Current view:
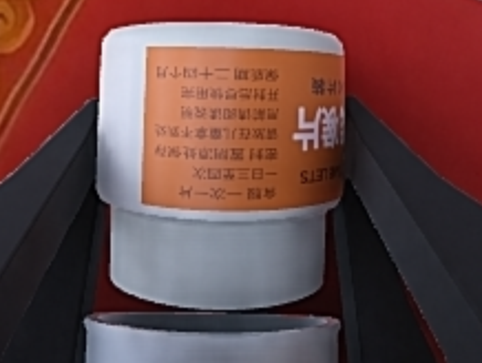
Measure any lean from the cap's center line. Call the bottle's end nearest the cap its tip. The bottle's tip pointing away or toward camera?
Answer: away
